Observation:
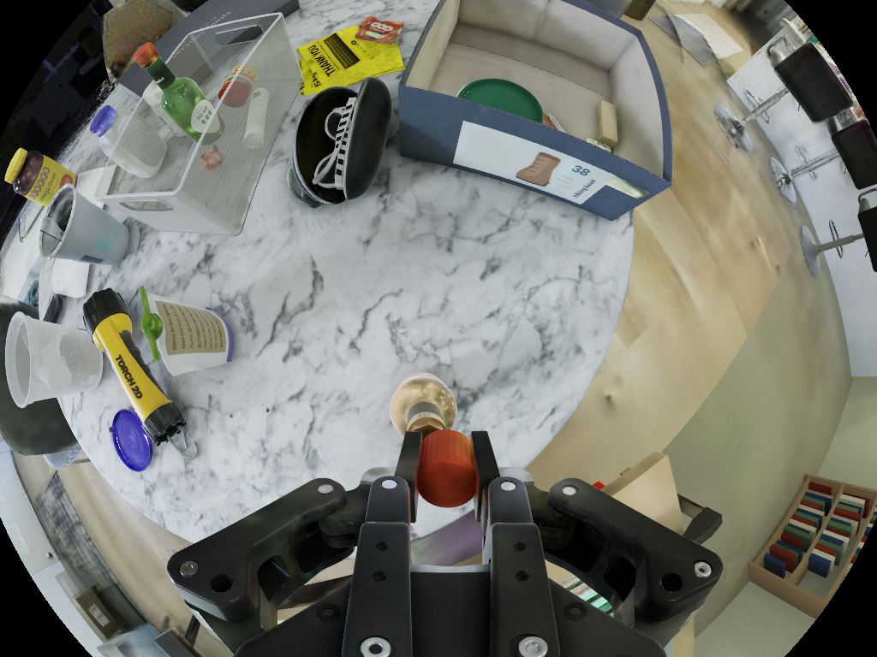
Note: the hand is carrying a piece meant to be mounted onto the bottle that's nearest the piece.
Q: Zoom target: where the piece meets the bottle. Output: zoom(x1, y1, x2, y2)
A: zoom(390, 390, 500, 500)
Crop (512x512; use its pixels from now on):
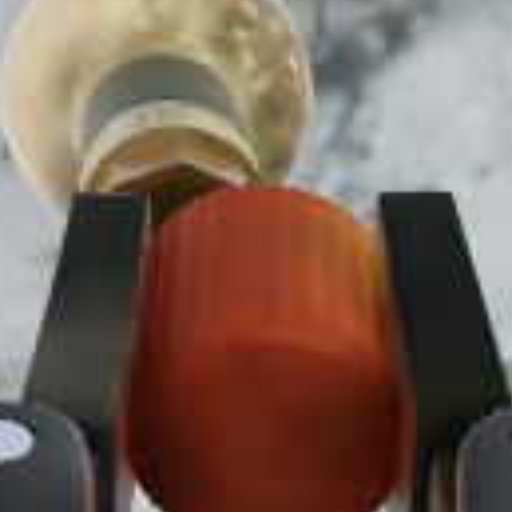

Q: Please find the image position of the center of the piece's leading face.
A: (266, 295)

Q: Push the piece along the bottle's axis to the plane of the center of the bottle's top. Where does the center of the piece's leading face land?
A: (250, 247)

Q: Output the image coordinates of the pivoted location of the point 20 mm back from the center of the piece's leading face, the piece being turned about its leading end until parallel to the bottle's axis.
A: (291, 371)

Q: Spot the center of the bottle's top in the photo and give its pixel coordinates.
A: (179, 254)

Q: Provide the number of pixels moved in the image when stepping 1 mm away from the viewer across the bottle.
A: 9.6

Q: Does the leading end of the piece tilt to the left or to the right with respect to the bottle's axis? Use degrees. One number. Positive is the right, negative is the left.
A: +9

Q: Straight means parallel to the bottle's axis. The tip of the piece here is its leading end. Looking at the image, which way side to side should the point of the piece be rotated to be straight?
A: Left

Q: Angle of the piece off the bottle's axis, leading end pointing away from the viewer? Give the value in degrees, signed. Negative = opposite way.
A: -13

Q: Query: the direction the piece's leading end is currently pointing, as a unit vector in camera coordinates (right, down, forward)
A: [0.03, -0.17, 0.98]
